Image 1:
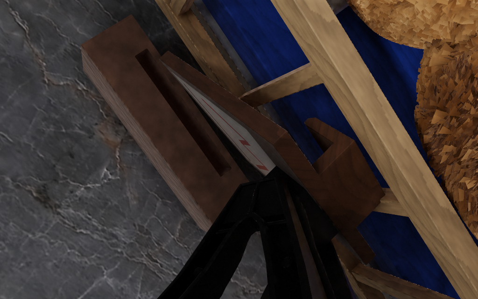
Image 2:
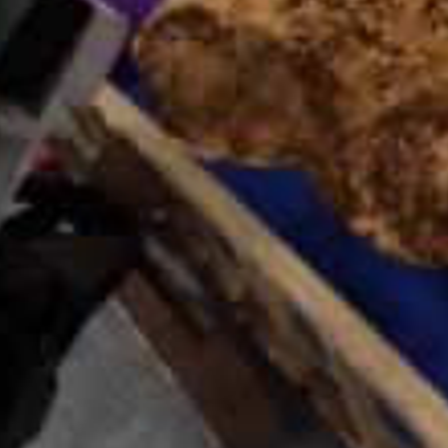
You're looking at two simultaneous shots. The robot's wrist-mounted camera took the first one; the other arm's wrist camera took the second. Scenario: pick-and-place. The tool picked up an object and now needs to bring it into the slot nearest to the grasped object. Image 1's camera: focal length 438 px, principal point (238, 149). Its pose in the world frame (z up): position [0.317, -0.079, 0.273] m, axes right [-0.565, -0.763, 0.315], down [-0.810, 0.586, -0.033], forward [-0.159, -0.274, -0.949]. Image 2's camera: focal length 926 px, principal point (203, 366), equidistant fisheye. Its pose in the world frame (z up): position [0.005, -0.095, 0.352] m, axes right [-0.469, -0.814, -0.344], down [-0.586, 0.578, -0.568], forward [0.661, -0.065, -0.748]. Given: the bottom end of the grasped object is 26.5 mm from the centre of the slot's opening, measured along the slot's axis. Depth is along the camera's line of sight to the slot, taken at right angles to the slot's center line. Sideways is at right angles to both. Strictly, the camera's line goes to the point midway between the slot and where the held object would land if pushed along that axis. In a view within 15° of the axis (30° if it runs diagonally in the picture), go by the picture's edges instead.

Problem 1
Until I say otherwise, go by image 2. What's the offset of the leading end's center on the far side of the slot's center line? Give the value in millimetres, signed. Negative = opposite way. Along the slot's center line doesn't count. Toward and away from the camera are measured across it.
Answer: -5.0

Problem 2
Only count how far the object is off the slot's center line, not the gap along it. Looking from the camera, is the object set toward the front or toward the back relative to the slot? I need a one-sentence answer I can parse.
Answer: It is set toward the front.

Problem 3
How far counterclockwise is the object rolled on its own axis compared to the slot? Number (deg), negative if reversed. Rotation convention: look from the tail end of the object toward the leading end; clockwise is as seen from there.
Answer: 11

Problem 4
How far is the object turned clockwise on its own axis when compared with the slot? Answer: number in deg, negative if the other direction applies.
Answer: -11

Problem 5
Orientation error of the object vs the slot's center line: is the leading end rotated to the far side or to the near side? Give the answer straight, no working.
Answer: far side

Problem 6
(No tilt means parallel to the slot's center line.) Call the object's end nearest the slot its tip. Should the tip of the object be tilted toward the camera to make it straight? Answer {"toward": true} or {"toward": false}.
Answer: {"toward": true}

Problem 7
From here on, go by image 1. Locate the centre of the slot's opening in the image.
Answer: (184, 114)

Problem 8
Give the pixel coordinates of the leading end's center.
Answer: (212, 111)

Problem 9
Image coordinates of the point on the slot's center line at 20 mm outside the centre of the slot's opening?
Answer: (193, 109)

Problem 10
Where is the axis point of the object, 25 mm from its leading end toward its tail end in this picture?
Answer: (239, 133)

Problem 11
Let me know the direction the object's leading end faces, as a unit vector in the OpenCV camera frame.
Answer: [-0.48, -0.41, 0.78]

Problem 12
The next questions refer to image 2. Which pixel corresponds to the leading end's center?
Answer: (159, 256)

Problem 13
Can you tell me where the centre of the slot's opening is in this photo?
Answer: (167, 294)

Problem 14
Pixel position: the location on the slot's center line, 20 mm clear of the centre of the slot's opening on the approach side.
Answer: (151, 266)

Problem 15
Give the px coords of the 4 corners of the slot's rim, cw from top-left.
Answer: (128, 258), (141, 250), (211, 333), (198, 343)

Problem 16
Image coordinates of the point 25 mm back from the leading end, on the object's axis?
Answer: (147, 240)

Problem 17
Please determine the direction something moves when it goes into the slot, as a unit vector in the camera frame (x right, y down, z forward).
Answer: [0.34, 0.57, 0.75]

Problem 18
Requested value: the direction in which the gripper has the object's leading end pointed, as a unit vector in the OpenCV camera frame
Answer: [0.15, 0.16, 0.98]

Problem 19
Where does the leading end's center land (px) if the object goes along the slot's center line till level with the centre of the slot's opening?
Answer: (181, 294)

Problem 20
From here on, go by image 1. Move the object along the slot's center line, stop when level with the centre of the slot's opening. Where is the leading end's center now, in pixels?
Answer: (198, 117)
